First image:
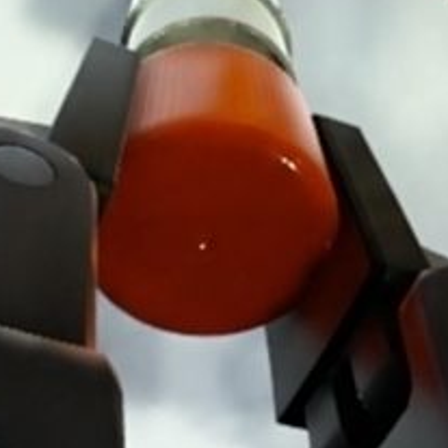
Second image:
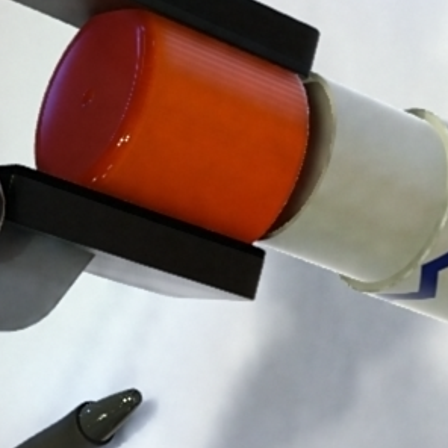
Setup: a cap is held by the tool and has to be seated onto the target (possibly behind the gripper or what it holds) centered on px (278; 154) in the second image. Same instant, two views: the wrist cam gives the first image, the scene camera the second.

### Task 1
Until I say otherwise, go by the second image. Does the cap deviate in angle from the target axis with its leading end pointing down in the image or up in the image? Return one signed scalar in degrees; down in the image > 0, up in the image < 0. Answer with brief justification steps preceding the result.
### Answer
Leading end at (245, 160)
20 mm back along its center line: (117, 110)
If it were straight, that would be at (118, 110)
The difference has a component of 0.1 px down in the image
At about 8.01 px/mm, that's 0.1 / 8.01 = 0.0 mm
Its tail end leans asin(0.0 / 20) = 0° that way
Answer: 0

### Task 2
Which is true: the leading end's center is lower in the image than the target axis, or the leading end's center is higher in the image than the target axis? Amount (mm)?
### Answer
Lower, 2.3 mm

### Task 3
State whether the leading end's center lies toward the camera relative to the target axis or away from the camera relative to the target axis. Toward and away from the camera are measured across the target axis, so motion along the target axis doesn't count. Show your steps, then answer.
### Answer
The second image: leading end at (245, 160), target at (278, 154)
The first image: leading end at (205, 140), target at (207, 103)
Let g be the gap along the axis, d the offset away from the second image's camera, and s the offset downward in the second image
s ≈ 2.3 mm
In the second image it looks 3.8 mm out along the axis: 0.84 g + 0.54 d = 3.8
In the first image it looks -0.4 mm across the axis (right is positive): -0.59 d + 0.81 s = -0.4
Solving: g = 2.1 mm, d = 3.8 mm
Answer: Away
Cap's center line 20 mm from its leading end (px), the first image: (206, 220)
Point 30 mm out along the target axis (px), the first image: (211, 221)
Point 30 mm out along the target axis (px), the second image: (83, 76)
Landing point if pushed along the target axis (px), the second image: (257, 165)
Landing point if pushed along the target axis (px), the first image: (205, 134)
